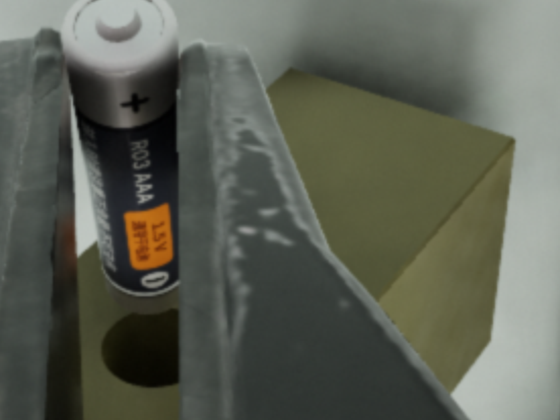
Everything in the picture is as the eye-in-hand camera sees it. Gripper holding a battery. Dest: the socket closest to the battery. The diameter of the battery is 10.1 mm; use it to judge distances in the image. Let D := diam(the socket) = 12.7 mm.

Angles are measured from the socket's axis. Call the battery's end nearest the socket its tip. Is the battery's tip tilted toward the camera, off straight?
No.
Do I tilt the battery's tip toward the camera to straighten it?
Yes.
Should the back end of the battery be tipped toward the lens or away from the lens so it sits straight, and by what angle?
Away from the lens, 17°
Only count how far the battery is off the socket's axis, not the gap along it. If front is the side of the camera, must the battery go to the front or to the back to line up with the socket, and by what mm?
To the front, 5.7 mm.
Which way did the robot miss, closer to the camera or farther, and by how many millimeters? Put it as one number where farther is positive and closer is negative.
+5.7 mm
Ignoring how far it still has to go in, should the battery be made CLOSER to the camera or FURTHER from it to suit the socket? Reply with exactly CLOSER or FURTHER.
CLOSER
